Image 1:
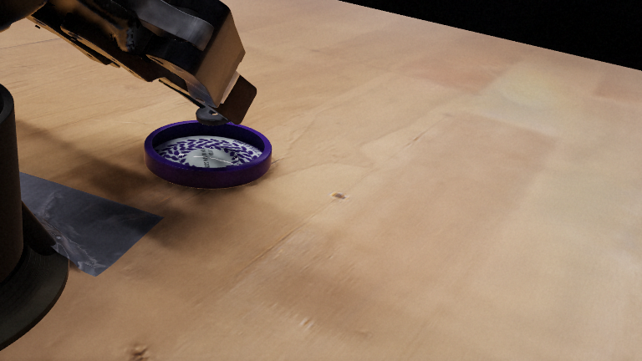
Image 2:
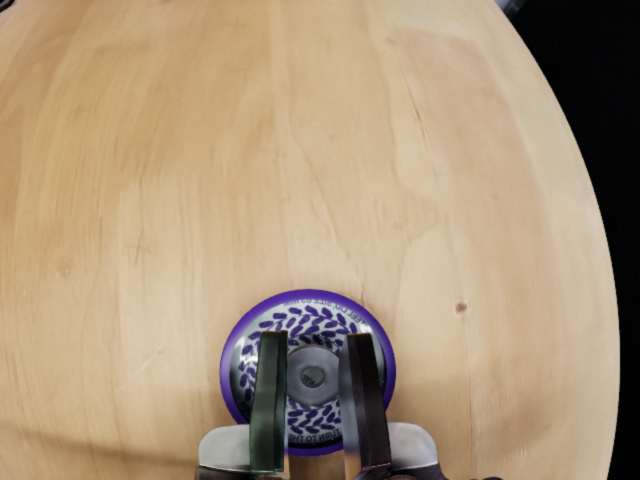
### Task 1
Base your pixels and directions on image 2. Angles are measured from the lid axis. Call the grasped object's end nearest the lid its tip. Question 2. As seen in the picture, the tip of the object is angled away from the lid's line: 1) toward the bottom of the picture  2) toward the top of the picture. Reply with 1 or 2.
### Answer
2
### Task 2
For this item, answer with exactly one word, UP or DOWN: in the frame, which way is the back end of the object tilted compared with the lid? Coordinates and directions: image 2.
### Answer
DOWN
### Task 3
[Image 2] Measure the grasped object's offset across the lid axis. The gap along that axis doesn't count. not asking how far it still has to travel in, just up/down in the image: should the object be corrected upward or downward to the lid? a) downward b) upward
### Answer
a
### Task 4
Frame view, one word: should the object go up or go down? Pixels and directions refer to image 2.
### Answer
down
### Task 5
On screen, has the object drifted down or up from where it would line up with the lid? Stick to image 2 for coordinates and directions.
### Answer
Up
